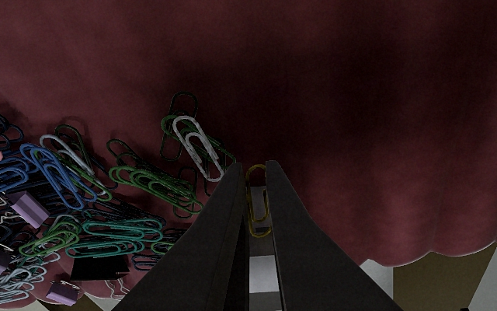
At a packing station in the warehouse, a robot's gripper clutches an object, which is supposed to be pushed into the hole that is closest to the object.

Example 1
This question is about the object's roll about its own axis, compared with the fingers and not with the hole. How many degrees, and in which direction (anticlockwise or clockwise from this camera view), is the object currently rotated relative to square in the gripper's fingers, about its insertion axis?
22°, anticlockwise
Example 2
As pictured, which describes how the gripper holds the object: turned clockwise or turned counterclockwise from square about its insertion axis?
It's held turned counterclockwise from square.
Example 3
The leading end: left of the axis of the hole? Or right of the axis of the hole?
left
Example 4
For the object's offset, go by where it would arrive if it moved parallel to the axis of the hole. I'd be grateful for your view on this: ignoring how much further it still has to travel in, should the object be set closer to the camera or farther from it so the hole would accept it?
farther
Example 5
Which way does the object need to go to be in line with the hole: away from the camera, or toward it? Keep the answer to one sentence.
It needs to go away from the camera.
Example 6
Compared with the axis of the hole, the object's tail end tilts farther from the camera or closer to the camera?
farther
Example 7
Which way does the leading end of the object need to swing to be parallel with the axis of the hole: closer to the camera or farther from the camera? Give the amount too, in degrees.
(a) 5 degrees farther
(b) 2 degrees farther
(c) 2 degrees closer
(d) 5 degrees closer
a
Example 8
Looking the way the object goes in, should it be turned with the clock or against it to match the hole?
With it
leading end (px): (263, 236)
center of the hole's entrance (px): (267, 229)
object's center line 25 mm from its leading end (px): (255, 177)
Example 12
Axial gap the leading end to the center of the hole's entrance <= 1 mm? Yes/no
yes
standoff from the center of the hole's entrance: 0.7 mm
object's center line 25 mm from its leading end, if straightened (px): (257, 182)
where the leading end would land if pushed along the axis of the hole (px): (263, 237)
